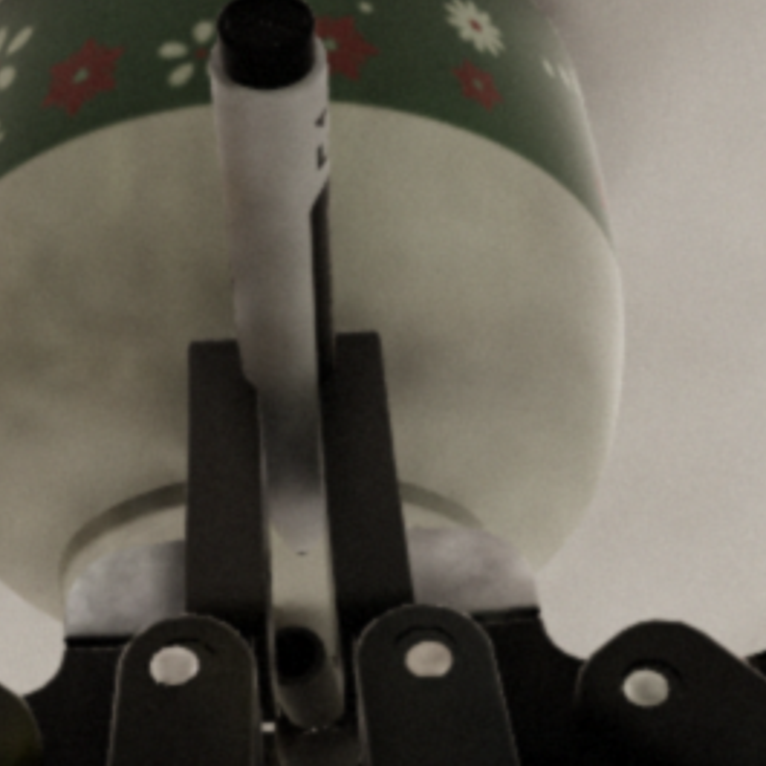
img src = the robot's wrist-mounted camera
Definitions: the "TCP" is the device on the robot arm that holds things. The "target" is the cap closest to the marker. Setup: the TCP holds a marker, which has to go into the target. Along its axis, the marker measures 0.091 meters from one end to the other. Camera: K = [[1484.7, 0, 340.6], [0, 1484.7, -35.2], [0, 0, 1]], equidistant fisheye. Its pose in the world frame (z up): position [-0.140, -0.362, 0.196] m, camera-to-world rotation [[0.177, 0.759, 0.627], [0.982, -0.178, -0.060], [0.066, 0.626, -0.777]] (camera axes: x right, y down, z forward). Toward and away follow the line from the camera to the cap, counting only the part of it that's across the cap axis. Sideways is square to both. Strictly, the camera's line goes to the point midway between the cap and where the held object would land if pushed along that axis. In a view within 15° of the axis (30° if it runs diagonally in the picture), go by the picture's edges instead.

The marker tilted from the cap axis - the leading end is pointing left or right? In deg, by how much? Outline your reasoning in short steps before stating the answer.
Leading end at (301, 553)
50 mm back along its center line: (285, 323)
If it were straight, that would be at (205, 326)
The difference has a component of 73.5 px right
At about 9.79 px/mm, that's 73.5 / 9.79 = 7.5 mm
Its rear end leans asin(7.5 / 50) = 9° that way, so its leading end points left
Answer: 9° left

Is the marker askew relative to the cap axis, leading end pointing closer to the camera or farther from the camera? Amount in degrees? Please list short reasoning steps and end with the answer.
Leading end at (301, 553)
50 mm back along its center line: (285, 323)
If it were straight, that would be at (205, 326)
The difference has a component of 25.5 px closer to the camera
At about 7.58 px/mm, that's 25.5 / 7.58 = 3.4 mm
Its rear end leans asin(3.4 / 50) = 4° that way, so its leading end points farther from the camera
Answer: 4° farther

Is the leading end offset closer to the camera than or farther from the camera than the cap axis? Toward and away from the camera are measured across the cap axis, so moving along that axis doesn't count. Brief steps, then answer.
Leading end at (301, 553), cap at (291, 655)
Gap along the axis ≈ 33.6 mm
Pushed straight in, it lands at (347, 657)
Its miss has a component of 25.0 px closer to the camera
Scale that way ≈ 5.96 px/mm
Offset = 25.0 / 5.96 = 4.2 mm
Answer: Closer

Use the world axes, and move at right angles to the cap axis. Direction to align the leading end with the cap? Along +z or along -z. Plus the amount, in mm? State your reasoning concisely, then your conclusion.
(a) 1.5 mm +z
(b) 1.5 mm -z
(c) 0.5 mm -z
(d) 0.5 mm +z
Move right ≈ -7.3 mm, along [0.00, 0.94, -0.33]
Move farther from the camera ≈ 4.2 mm, along [0.01, -0.33, -0.94]
z: -7.3 × -0.33 + 4.2 × -0.94 = -1.5 mm
Answer: b

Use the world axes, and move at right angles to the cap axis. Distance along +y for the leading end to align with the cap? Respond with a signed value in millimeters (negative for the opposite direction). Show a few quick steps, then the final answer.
Move right ≈ -7.3 mm, along [0.00, 0.94, -0.33]
Move farther from the camera ≈ 4.2 mm, along [0.01, -0.33, -0.94]
y: -7.3 × 0.94 + 4.2 × -0.33 = -8.2 mm
Answer: -8.2

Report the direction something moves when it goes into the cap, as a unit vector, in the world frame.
[1.00, 0.00, 0.01]

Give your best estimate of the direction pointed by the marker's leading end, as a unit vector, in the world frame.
[0.99, -0.16, -0.01]

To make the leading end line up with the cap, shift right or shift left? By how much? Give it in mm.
7.3 mm left

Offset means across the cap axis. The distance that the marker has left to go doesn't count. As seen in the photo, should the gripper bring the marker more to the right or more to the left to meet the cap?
It should bring it more to the left.

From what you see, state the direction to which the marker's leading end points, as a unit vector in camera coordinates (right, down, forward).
[0.01, 0.77, 0.63]

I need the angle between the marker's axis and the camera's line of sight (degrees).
28

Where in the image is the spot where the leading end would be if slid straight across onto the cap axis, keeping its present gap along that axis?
(238, 551)
